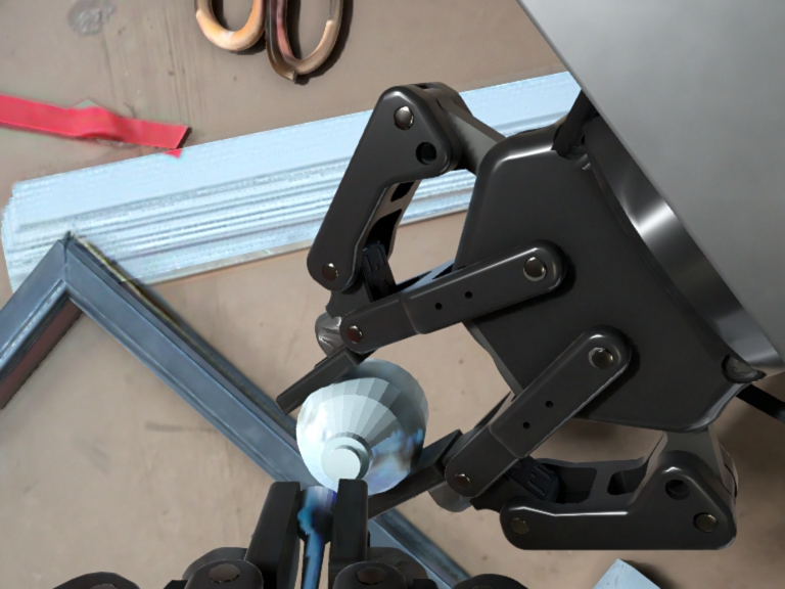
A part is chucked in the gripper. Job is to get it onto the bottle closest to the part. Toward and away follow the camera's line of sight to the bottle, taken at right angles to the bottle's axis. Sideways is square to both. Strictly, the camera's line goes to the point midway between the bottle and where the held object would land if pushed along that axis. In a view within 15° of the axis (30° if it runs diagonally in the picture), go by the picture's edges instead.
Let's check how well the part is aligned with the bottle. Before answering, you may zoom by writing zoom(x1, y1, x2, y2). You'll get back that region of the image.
zoom(190, 369, 410, 589)
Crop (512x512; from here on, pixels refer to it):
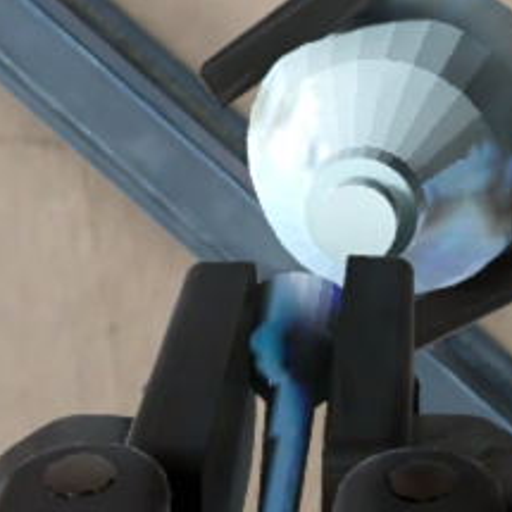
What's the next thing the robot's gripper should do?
Swing the part's rear end 12.6° left and 21.2° toward the camera, pivoting on its leading end. Shift the part 0.9 mm right and 6.7 mm toward the camera. Then push it straight on.
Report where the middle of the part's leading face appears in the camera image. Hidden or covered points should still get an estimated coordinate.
[300, 322]
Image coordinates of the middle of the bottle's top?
[355, 225]
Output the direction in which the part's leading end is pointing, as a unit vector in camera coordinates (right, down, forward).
[0.00, -0.44, 0.90]
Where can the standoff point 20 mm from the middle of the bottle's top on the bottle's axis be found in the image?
[328, 283]
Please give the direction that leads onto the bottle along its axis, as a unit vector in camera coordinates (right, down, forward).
[0.06, -0.03, 1.00]
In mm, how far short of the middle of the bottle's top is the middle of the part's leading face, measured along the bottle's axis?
15.0 mm
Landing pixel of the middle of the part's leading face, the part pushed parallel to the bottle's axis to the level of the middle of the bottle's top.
[322, 275]
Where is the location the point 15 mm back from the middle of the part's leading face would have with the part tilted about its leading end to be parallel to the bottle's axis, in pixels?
[273, 378]
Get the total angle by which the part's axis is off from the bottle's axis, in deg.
24.5
